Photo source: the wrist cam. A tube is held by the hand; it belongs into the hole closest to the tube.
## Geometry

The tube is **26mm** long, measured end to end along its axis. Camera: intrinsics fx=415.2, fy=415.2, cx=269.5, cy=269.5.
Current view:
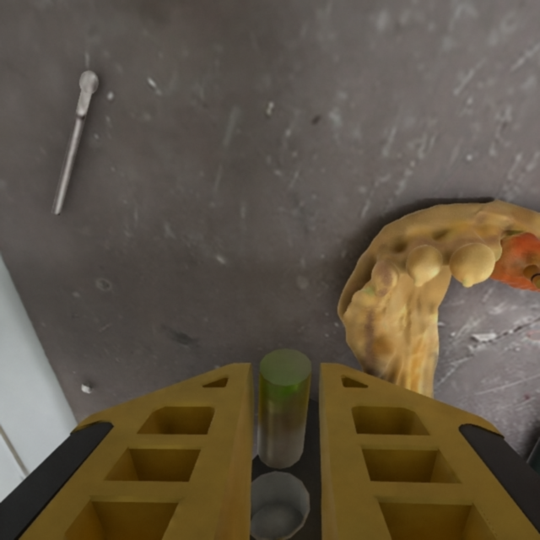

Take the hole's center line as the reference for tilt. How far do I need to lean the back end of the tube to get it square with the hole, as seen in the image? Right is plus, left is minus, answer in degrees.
-5°
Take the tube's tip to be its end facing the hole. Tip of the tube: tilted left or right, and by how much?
Left by 5°
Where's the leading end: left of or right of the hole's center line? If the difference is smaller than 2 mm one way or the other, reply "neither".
Right
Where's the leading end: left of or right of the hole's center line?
Right
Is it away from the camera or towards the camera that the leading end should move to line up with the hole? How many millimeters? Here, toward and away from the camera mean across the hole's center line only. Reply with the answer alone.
Towards, 7 mm
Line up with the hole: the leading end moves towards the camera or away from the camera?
Towards
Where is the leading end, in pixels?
(280, 447)
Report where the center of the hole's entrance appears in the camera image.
(274, 504)
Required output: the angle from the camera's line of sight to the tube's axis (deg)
38°
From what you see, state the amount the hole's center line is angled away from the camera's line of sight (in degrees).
32°
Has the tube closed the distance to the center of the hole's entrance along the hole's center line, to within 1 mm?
No
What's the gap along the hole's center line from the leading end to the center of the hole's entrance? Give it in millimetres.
11 mm
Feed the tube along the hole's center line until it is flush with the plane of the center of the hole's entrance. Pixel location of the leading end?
(282, 476)
